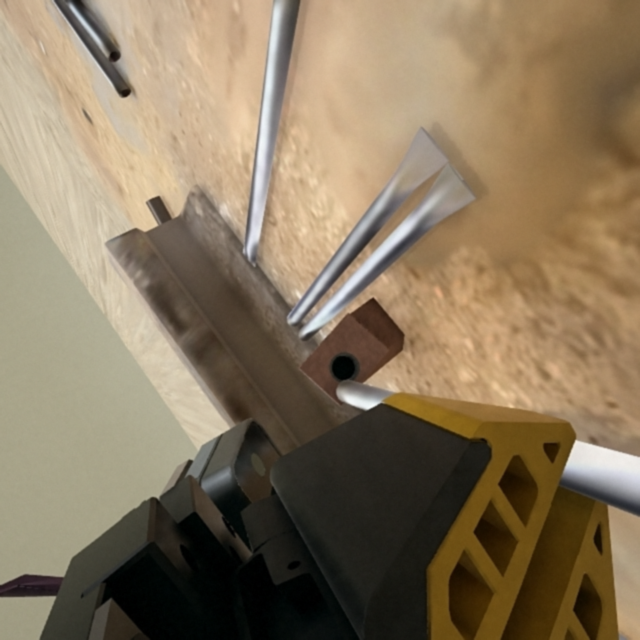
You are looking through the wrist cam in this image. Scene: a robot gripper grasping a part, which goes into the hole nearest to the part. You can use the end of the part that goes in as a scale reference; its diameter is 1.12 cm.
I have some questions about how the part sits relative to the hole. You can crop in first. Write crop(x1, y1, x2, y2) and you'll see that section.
crop(290, 330, 400, 440)
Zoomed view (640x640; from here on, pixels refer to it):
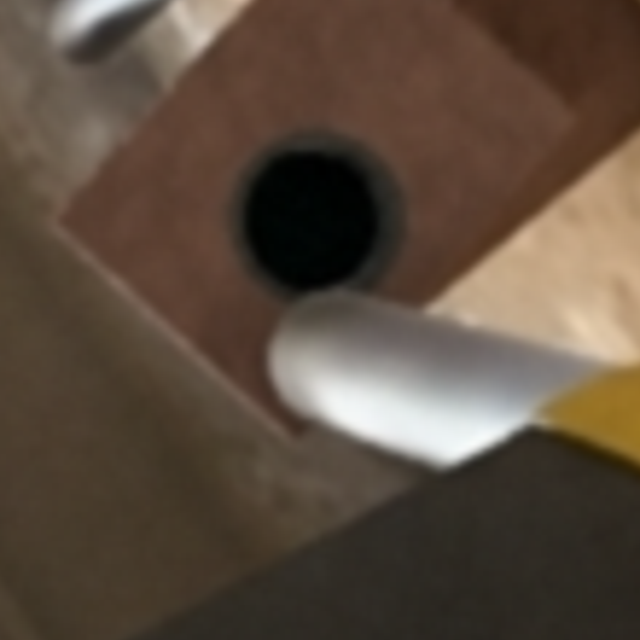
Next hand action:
Swing the part's rear end 19° left and 6° up in the image, pivoting on its leading end. Move the part 11.9 mm up in the image. Then push it straight in.
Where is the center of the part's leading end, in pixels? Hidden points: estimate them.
[330, 355]
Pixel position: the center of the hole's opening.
[317, 218]
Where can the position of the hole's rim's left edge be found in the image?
[242, 218]
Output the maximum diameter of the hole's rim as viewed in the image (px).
151
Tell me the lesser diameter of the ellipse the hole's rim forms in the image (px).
146
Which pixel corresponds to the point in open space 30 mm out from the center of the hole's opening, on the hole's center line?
[353, 209]
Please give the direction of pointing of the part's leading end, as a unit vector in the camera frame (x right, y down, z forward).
[-0.36, 0.01, 0.93]
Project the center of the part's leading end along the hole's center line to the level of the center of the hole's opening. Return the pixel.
[315, 351]
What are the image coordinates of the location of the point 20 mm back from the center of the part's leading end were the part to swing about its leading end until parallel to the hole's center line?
[356, 362]
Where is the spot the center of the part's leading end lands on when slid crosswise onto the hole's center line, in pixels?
[332, 214]
